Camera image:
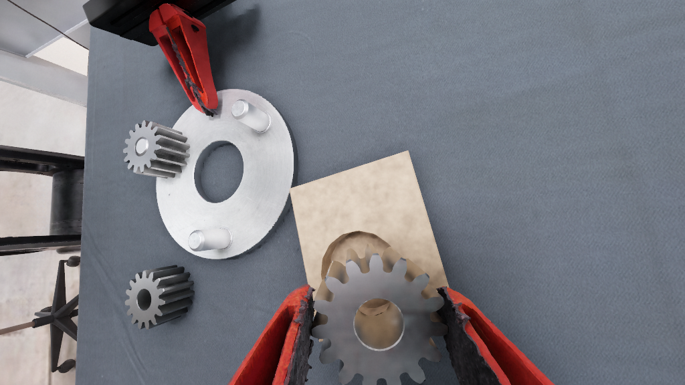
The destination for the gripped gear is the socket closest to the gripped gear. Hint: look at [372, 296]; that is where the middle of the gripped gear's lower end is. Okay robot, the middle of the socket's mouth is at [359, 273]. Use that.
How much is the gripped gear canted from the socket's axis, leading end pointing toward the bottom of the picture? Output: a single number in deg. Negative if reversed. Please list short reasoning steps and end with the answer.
Leading end at [372, 296]
20 mm back along its center line: [377, 316]
If it were straight, that would be at [359, 313]
The difference has a component of 2.3 px toward the bottom of the picture
At about 3.2 px/mm, that's 2.3 / 3.2 = 0.7 mm
Its tail end leans asin(0.7 / 20) = 2° that way, so its leading end points toward the top of the picture
Answer: -2
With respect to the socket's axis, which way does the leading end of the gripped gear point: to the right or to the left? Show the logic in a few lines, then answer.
Leading end at [372, 296]
20 mm back along its center line: [377, 316]
If it were straight, that would be at [359, 313]
The difference has a component of 17.3 px to the right
At about 3.01 px/mm, that's 17.3 / 3.01 = 5.7 mm
Its tail end leans asin(5.7 / 20) = 17° that way, so its leading end points to the left
Answer: Left
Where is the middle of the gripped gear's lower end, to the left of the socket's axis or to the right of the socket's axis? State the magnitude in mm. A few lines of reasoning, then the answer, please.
Leading end at [372, 296], socket at [359, 273]
Gap along the axis ≈ 26.6 mm
Pushed straight in, it lands at [382, 281]
Its miss has a component of 23.6 px to the right
Scale that way ≈ 1.91 px/mm
Offset = 23.6 / 1.91 = 12.4 mm
Answer: Right, 12.4 mm
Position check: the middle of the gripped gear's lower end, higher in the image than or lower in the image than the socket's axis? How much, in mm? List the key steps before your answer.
Leading end at [372, 296], socket at [359, 273]
Gap along the axis ≈ 26.6 mm
Pushed straight in, it lands at [382, 281]
Its miss has a component of 6.7 px toward the bottom of the picture
Scale that way ≈ 2.0 px/mm
Offset = 6.7 / 2.0 = 3.4 mm
Answer: Lower, 3.4 mm
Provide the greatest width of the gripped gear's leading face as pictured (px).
107 px
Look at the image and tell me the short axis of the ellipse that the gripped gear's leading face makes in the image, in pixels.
103 px
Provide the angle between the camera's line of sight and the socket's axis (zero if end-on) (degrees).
19°
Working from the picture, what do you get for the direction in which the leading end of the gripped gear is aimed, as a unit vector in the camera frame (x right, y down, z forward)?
[0.03, 0.08, 1.00]
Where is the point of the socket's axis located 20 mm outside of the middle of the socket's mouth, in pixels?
[347, 281]
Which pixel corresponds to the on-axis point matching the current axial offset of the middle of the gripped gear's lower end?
[343, 285]
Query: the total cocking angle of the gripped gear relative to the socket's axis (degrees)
17°
